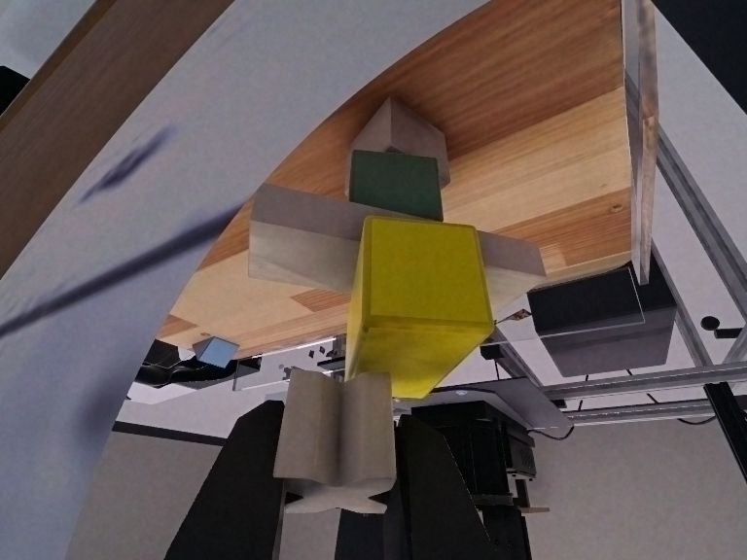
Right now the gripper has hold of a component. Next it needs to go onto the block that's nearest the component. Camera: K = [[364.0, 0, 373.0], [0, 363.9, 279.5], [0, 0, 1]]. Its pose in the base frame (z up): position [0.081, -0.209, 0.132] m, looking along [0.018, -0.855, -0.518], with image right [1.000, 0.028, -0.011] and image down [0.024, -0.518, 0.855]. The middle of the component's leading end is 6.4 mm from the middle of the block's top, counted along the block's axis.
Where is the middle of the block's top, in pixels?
[402, 371]

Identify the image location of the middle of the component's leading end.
[342, 395]

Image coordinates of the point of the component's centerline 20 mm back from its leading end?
[337, 476]

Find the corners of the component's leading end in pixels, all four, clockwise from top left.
[290, 368], [392, 371], [384, 417], [298, 416]

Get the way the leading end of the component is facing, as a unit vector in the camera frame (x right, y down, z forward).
[-0.01, -0.69, 0.73]

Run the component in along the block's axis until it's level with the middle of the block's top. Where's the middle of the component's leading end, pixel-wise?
[343, 371]

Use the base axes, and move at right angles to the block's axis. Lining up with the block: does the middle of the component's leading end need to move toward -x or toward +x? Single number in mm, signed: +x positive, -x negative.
16

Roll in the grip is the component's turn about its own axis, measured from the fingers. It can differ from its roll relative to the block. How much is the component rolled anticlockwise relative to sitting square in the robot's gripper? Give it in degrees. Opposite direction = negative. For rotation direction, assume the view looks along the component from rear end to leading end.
5.5

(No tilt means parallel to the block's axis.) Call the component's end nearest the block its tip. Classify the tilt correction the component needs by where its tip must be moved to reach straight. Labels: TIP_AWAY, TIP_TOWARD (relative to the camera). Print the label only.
TIP_TOWARD

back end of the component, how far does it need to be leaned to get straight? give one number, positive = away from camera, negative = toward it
+15.5°

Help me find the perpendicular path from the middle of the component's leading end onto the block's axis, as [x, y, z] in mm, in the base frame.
[16.2, 1.3, 0.0]

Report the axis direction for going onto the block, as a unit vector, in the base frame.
[0.00, 0.00, -1.00]

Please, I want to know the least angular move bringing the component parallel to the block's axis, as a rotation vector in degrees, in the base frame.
[16, -1, 0]
